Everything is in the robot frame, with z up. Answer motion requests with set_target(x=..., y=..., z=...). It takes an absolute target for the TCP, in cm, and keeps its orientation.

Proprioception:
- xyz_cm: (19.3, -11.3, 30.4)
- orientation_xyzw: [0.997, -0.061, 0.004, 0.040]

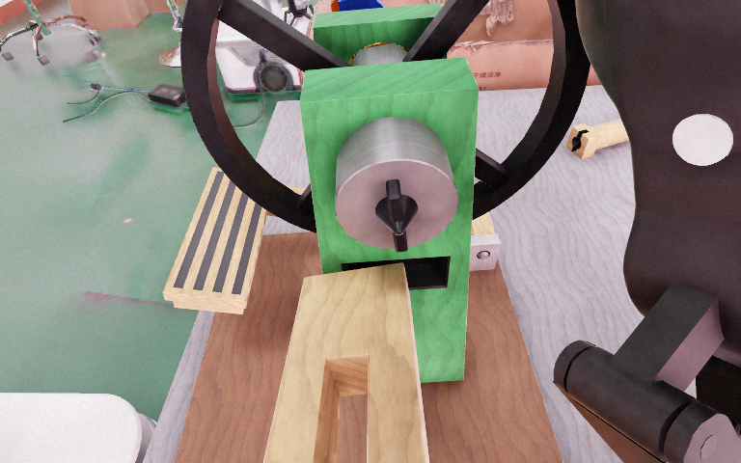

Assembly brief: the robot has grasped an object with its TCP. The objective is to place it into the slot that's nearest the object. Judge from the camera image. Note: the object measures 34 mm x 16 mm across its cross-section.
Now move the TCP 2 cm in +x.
set_target(x=21.3, y=-11.3, z=30.4)
